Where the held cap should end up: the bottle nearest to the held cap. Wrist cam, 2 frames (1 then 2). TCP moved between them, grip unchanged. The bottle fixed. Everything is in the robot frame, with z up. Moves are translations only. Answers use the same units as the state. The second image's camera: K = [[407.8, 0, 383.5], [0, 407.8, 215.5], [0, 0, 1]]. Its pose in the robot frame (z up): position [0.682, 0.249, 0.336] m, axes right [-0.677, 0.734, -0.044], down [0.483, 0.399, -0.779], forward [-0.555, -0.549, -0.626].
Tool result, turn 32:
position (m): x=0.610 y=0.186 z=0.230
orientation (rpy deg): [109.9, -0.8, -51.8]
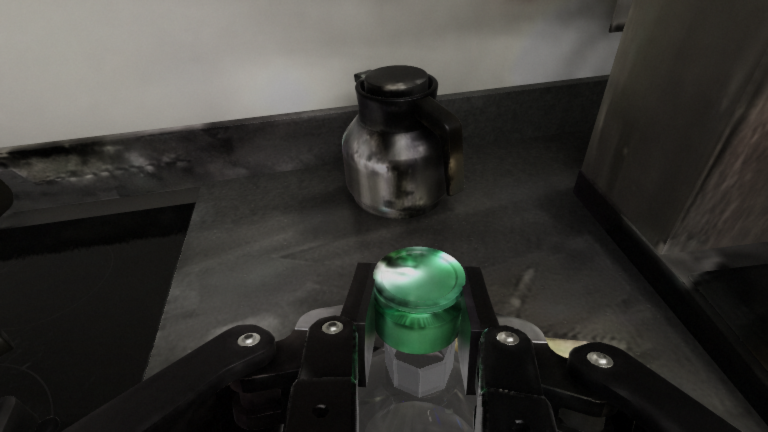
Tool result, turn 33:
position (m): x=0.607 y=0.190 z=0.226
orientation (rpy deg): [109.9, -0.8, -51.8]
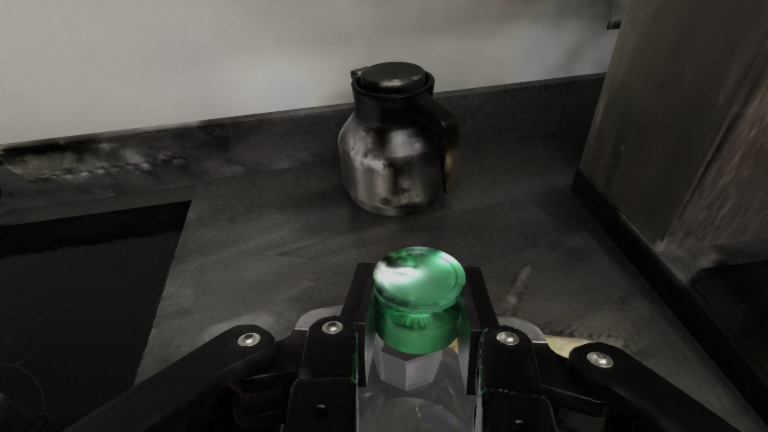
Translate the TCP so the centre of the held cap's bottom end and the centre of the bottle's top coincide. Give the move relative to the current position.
x=0.004 y=-0.001 z=-0.005
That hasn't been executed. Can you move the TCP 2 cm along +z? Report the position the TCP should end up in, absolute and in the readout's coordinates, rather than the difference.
x=0.607 y=0.190 z=0.246
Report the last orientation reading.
[109.9, -0.8, -51.8]
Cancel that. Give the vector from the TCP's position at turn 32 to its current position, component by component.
x=-0.003 y=0.004 z=-0.004
